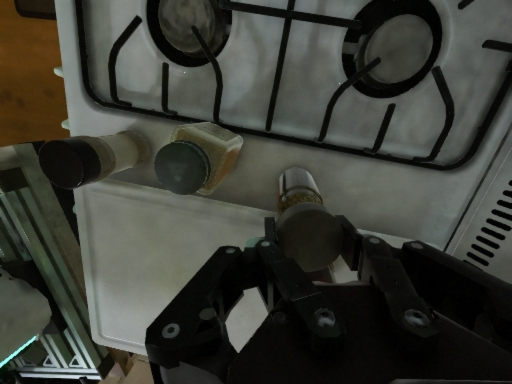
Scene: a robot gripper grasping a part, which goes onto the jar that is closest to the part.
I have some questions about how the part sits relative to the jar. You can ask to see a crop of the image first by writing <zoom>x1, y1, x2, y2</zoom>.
<zoom>260, 150, 390, 280</zoom>
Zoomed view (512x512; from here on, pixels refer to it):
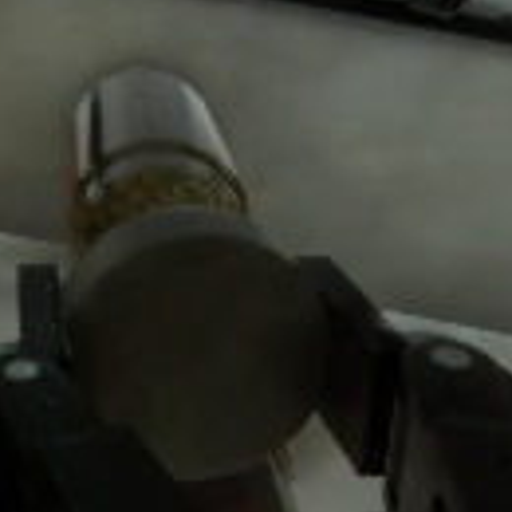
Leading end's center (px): (179,326)
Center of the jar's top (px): (160,247)
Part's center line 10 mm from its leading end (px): (192,353)
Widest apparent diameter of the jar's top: 178 px
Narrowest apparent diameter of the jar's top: 158 px
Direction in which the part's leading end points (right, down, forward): [0.01, -0.28, 0.96]
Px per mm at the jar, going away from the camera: 4.1
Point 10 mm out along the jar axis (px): (163,266)
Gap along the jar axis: 44.0 mm
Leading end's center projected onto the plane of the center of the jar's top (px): (161,227)
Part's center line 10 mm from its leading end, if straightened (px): (185,356)
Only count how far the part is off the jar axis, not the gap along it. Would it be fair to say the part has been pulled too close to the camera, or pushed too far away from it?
pulled
